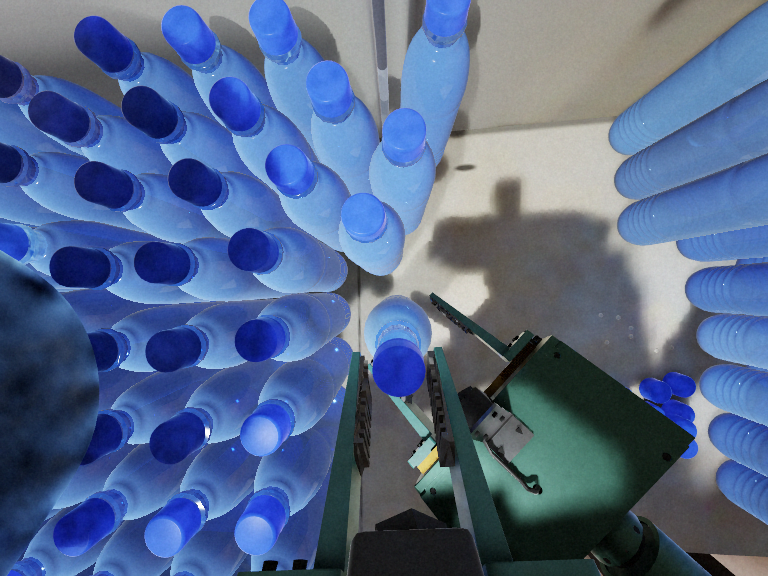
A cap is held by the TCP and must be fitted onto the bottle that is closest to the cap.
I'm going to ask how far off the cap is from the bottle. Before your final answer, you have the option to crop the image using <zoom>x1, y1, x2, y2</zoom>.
<zoom>350, 310, 450, 410</zoom>
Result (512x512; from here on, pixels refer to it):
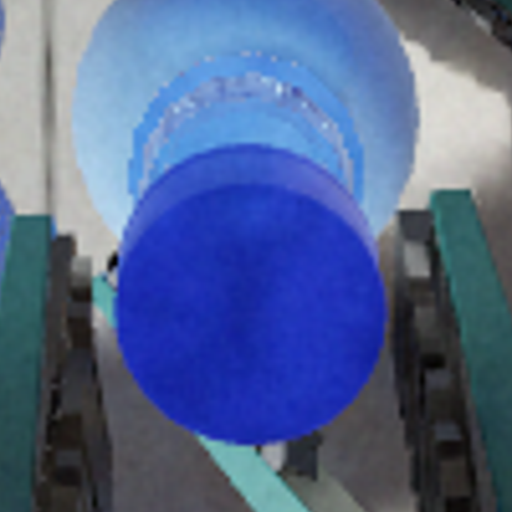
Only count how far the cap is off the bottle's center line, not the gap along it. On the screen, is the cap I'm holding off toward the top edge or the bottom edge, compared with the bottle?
bottom
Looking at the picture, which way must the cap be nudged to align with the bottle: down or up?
Up
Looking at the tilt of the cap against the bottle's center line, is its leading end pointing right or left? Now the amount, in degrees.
1° left
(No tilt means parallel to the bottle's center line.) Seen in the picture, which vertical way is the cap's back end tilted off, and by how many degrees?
Down, 7°
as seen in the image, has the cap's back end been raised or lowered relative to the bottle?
it's been lowered.
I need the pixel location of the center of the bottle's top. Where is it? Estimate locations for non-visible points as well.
[246, 198]
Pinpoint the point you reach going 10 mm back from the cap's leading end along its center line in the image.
[249, 307]
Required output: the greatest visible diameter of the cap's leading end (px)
260
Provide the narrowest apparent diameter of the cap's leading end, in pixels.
247
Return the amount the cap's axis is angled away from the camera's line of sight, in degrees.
23
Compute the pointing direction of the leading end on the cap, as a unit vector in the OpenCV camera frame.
[0.03, -0.12, 0.99]
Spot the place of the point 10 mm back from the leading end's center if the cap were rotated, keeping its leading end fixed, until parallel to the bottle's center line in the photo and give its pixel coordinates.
[248, 295]
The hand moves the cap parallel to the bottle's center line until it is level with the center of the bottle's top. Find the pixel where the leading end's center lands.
[246, 243]
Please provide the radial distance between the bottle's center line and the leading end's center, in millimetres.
5.4
